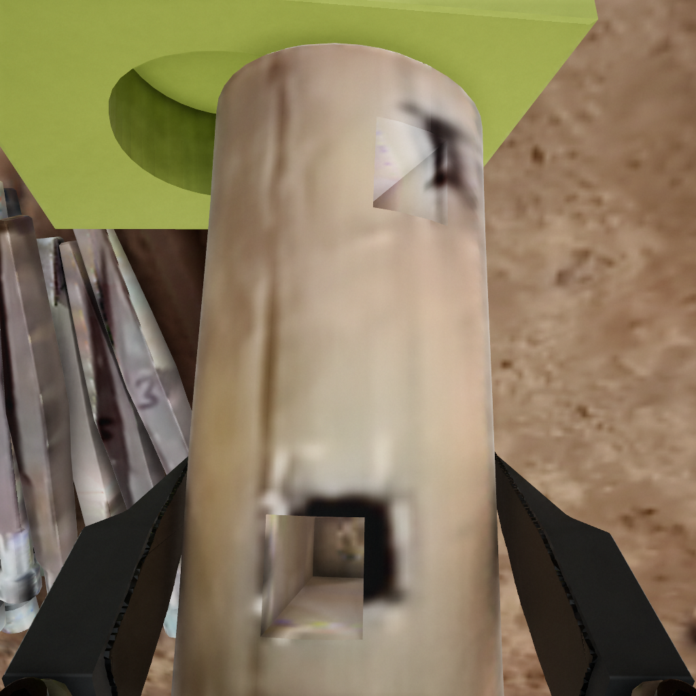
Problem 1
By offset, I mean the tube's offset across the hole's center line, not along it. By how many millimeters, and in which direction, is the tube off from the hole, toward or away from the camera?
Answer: 14.0 mm toward the camera
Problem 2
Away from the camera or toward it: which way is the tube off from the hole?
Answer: toward
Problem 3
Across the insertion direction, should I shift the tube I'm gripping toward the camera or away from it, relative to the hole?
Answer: I should shift it away from the camera.
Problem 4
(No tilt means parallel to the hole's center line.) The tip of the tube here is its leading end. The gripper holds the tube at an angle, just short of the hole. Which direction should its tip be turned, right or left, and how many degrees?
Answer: Left, 5.9 degrees
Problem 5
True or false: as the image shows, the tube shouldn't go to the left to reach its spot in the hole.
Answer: False
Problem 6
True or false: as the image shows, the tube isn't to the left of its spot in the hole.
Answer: True
